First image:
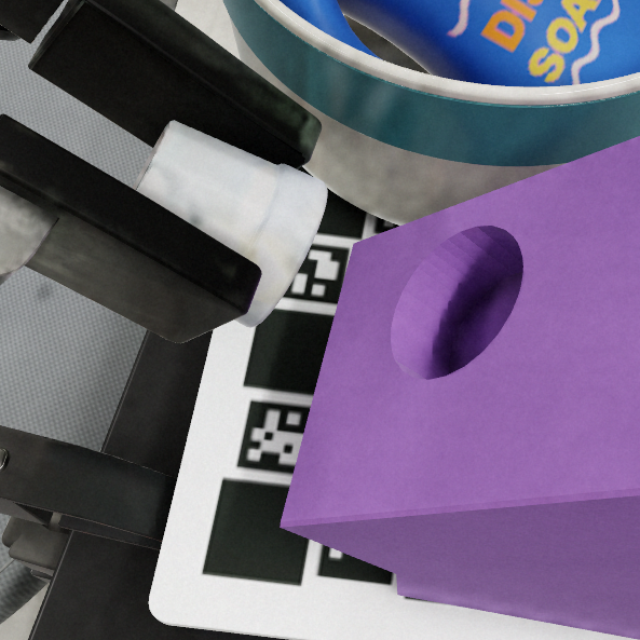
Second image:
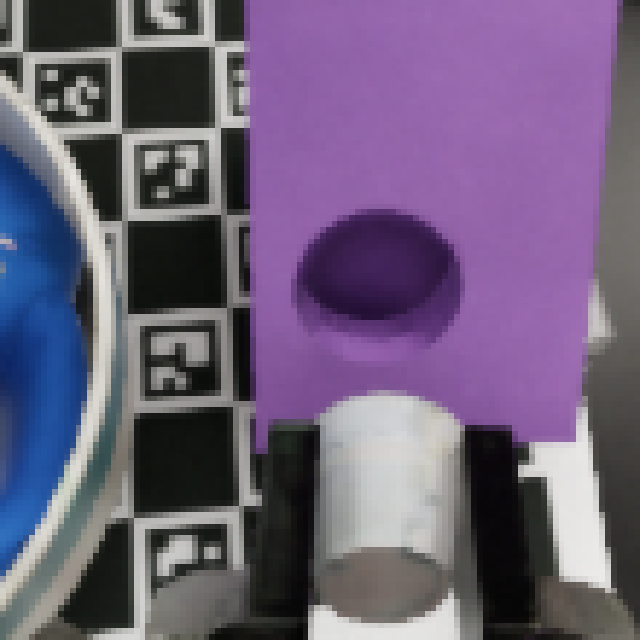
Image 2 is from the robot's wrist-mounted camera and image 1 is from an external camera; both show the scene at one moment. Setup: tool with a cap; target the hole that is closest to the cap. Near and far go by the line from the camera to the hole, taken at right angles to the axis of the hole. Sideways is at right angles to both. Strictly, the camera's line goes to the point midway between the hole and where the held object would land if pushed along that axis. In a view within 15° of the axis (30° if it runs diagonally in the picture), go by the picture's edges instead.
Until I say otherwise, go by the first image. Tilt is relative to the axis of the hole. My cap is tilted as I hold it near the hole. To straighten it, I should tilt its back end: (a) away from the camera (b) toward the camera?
b
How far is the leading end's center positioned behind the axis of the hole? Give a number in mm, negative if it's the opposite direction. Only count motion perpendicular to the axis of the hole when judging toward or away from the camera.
12
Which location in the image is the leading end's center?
x=288, y=256
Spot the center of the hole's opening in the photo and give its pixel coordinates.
x=453, y=300
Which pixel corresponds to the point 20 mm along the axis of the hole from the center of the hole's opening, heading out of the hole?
x=361, y=235
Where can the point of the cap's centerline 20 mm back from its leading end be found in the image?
x=165, y=190
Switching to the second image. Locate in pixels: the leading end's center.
x=385, y=447
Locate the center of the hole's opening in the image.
x=378, y=289
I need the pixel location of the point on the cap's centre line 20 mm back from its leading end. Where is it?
x=383, y=562
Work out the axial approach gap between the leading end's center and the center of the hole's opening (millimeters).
21 mm
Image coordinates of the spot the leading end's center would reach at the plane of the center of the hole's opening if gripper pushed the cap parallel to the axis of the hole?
x=376, y=370
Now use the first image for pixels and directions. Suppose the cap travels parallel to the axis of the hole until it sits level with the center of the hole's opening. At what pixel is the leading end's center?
x=387, y=319
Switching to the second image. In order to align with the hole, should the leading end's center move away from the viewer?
No
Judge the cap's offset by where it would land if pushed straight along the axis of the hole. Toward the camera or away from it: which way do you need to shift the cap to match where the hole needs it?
Toward
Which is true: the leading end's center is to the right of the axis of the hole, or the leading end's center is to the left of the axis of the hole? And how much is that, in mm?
Left, 2 mm
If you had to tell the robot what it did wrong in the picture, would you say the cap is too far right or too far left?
I'd say it's too far left.
